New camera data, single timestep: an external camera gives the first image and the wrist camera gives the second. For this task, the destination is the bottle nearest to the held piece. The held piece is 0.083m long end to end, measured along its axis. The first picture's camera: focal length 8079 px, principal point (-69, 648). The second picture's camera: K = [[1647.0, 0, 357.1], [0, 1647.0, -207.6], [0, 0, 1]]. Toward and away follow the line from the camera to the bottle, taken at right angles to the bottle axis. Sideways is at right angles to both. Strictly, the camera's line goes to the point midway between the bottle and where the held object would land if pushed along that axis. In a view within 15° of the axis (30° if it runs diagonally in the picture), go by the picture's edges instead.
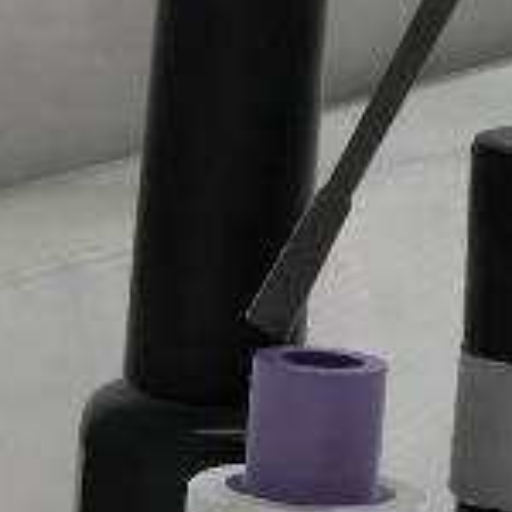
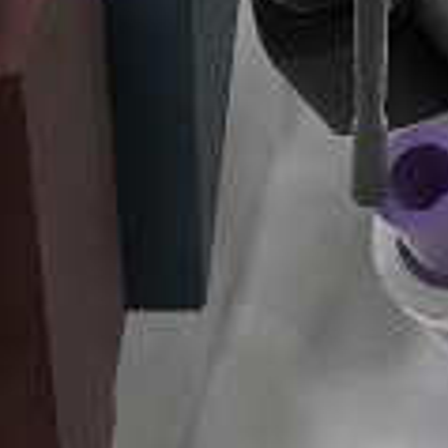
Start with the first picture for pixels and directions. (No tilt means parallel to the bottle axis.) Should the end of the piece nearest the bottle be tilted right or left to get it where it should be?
right
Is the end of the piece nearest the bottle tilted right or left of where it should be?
left
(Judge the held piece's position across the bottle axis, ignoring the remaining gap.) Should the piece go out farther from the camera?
Yes
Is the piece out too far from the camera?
No
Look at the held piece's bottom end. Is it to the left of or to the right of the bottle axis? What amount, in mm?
Left, 5 mm
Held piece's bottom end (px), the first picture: (266, 327)
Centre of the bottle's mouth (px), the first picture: (321, 359)
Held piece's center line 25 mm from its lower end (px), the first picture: (408, 61)
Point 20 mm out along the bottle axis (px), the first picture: (340, 120)
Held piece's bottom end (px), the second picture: (369, 189)
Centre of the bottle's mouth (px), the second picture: (421, 176)
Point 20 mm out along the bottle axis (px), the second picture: (340, 80)
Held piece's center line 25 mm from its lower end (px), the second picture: (371, 42)
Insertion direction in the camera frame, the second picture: [0.39, 0.59, 0.70]
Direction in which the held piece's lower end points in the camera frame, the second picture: [0.00, 0.68, 0.73]
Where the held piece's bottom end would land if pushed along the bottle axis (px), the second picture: (379, 200)
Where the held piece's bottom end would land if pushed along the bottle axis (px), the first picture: (264, 357)
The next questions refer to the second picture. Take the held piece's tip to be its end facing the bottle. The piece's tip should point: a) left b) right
b
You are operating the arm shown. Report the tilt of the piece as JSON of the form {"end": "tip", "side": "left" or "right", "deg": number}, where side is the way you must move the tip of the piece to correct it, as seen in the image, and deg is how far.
{"end": "tip", "side": "right", "deg": 20}
